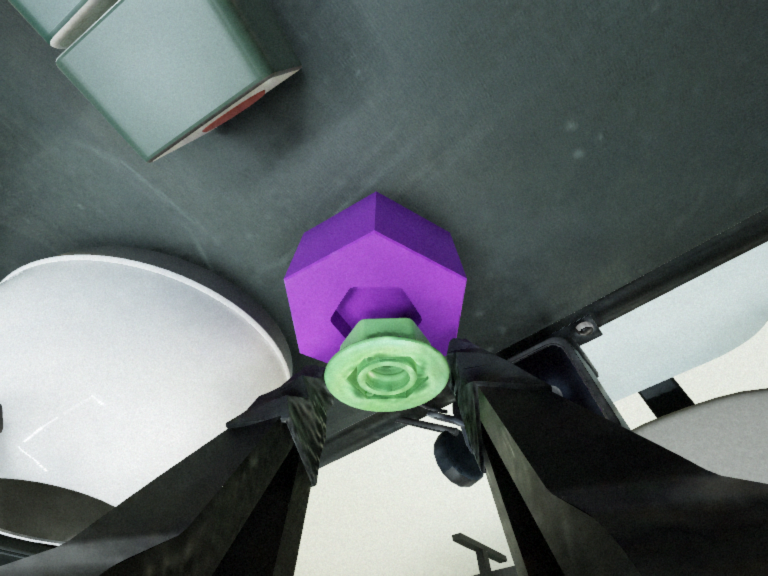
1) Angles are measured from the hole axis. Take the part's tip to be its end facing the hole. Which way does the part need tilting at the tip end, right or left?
Right
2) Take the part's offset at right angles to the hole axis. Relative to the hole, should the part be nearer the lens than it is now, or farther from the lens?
Nearer
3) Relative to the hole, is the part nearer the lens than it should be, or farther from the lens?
Farther
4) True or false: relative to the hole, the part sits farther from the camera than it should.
True
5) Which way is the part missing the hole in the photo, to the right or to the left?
It's missing it to the right.
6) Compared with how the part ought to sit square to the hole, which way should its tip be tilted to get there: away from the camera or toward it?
Away from the camera
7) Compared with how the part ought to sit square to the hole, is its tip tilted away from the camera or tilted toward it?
Toward it
